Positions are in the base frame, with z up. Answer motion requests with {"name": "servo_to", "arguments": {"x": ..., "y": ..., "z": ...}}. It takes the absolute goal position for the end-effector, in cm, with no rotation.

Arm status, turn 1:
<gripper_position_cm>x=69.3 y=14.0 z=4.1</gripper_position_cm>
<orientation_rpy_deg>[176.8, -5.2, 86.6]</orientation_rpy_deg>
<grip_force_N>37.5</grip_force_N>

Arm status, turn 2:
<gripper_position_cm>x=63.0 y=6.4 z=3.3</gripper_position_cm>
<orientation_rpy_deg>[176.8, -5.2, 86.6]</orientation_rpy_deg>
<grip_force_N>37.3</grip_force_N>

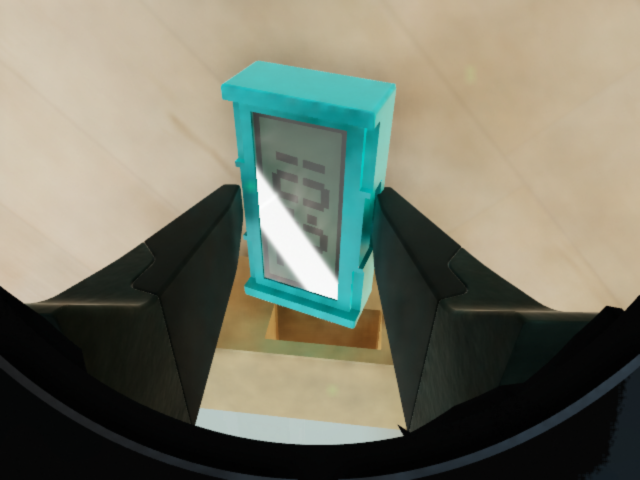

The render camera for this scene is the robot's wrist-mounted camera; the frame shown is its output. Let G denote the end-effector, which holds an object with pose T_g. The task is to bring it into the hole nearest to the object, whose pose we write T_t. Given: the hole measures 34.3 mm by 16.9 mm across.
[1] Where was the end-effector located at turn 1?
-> x=69.3 y=14.0 z=4.1
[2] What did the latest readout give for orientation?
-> [176.8, -5.2, 86.6]
